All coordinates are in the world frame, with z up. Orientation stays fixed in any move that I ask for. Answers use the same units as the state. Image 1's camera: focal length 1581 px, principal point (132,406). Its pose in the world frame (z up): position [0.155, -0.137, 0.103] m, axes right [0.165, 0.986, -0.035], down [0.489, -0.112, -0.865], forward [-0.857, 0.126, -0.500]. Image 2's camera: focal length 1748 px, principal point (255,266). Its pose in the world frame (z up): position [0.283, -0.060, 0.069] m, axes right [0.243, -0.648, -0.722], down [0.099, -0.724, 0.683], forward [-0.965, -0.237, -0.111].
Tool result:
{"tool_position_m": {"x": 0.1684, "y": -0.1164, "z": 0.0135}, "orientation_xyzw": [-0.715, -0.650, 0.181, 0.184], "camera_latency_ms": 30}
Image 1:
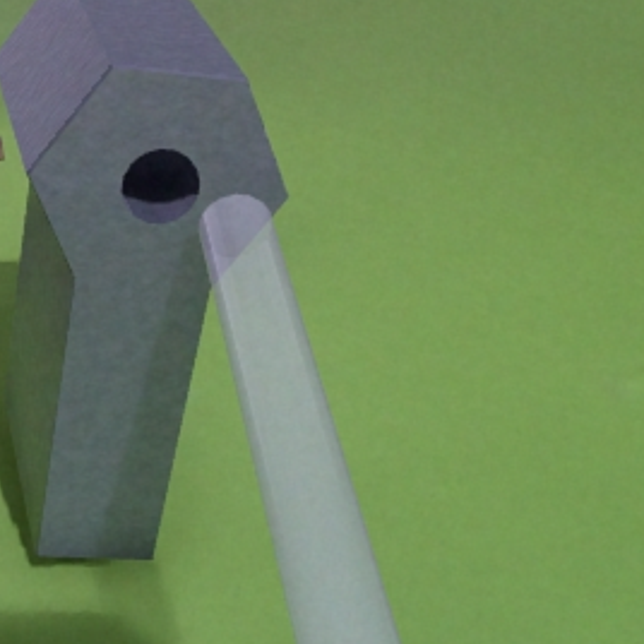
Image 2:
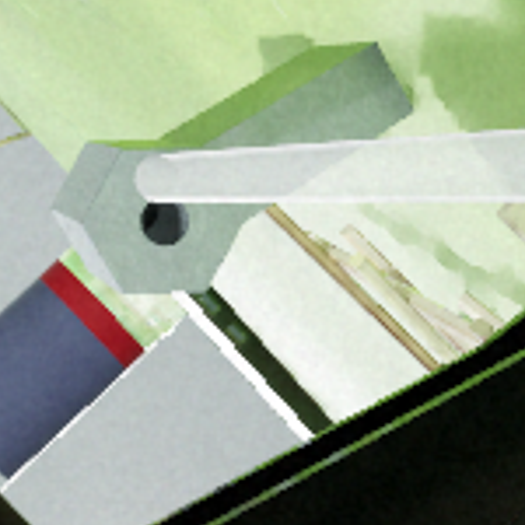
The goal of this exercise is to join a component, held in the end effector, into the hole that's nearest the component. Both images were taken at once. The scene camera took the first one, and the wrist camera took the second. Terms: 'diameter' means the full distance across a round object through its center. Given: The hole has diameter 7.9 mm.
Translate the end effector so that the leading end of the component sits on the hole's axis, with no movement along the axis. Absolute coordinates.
{"x": 0.1684, "y": -0.1230, "z": 0.0167}

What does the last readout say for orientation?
[-0.715, -0.650, 0.181, 0.184]
